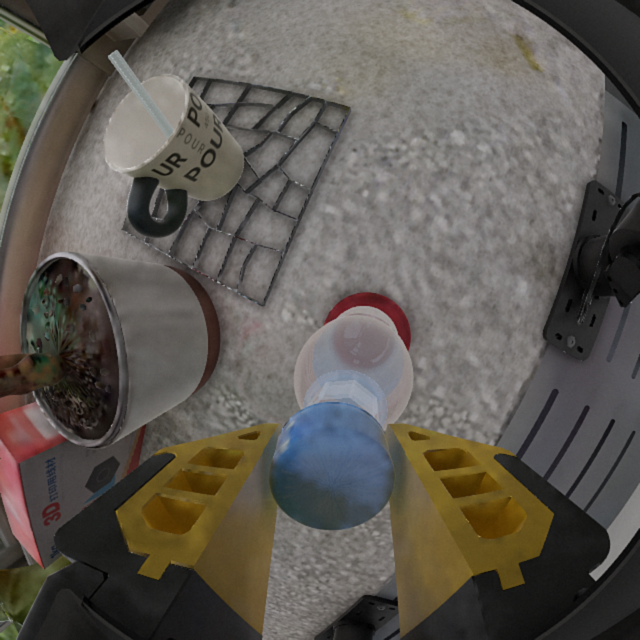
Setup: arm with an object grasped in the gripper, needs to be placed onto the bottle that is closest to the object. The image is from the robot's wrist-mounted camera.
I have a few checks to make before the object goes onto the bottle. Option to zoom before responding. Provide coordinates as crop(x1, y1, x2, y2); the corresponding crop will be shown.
crop(230, 330, 420, 520)
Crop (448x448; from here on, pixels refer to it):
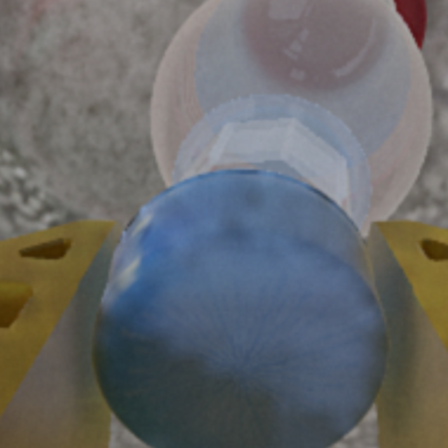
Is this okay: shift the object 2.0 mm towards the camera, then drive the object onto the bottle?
Not yet. Swing the object's back end 7° left and 3° away from the camera, pivoting on its leading end. Then make that move, and guide it straight on.
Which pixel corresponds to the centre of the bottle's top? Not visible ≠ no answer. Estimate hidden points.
(256, 239)
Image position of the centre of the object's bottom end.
(241, 286)
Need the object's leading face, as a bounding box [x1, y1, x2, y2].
[112, 165, 371, 389]
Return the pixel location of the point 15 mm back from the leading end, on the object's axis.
(240, 350)
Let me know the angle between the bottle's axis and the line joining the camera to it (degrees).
26°
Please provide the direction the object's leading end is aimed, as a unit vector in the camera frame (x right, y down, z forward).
[0.04, -0.07, 1.00]
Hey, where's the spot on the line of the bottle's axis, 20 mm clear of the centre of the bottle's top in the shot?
(234, 311)
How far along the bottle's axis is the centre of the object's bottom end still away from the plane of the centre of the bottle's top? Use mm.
10.4 mm
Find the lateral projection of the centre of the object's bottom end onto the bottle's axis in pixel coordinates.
(246, 273)
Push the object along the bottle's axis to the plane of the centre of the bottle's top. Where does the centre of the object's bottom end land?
(252, 250)
